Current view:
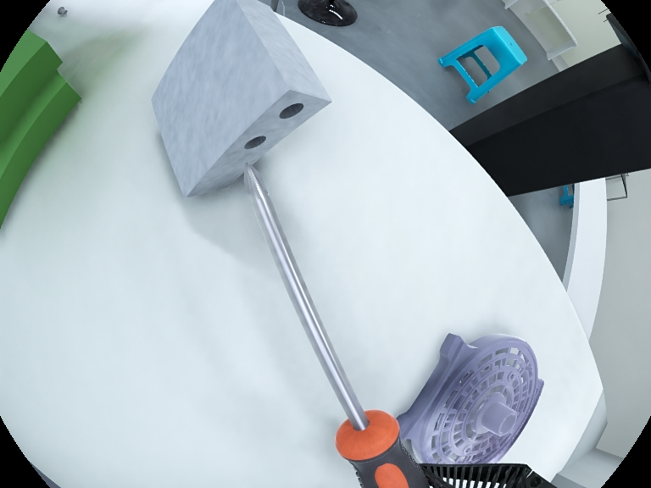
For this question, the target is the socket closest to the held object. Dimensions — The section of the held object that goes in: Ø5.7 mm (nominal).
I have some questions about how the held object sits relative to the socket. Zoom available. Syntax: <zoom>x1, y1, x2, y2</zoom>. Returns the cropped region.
<zoom>190, 120, 340, 270</zoom>
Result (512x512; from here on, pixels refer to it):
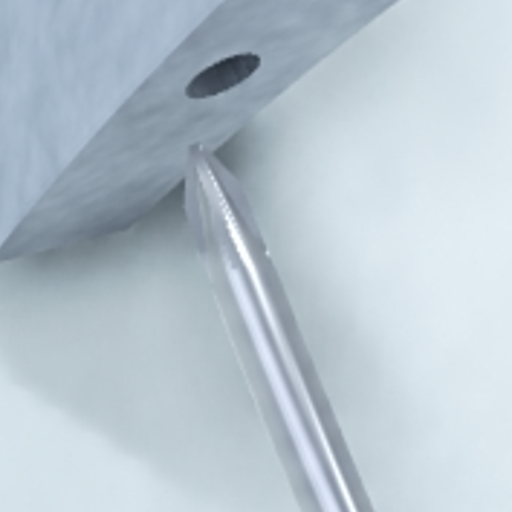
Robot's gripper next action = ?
Tilt the held object's back end 5° to the right and 5° further from the camera, pivoting on its leading end. Shift the held object 5 mm to the right and 3 mm further from the camera. Then guide it straight in.
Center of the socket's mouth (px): (223, 76)
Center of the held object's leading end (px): (194, 146)
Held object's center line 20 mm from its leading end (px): (274, 358)
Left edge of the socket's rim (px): (185, 94)
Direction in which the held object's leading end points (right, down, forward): [-0.38, -0.92, -0.01]
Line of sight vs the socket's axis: 68°
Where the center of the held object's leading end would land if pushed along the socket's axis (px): (168, 90)
